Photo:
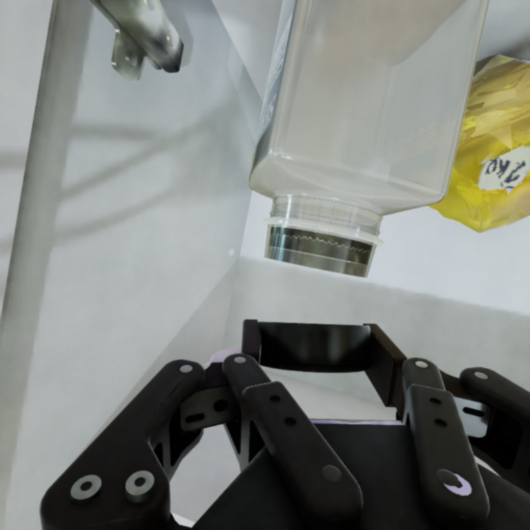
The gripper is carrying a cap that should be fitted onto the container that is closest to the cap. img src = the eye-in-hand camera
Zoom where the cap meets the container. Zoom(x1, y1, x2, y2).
zoom(230, 180, 430, 380)
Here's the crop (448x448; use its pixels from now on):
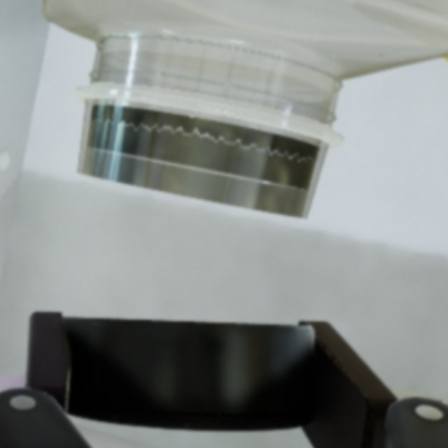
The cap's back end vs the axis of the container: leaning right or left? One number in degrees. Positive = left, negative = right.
-11
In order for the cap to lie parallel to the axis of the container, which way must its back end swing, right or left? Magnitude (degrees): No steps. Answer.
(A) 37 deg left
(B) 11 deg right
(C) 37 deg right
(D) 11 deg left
D
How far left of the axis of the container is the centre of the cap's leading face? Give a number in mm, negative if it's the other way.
-4
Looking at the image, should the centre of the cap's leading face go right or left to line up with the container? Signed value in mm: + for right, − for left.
-4
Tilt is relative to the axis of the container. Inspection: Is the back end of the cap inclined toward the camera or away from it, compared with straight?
The back end is inclined 11° toward the camera.
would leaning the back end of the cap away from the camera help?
yes
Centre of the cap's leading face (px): [182, 321]
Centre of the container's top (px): [189, 194]
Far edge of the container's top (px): [191, 193]
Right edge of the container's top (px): [307, 218]
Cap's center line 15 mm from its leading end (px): [181, 391]
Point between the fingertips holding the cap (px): [176, 351]
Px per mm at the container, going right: 4.8
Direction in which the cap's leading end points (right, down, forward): [0.04, -0.98, 0.17]
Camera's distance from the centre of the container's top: 15.8 cm
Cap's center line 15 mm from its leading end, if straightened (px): [169, 387]
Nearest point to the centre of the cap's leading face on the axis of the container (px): [163, 321]
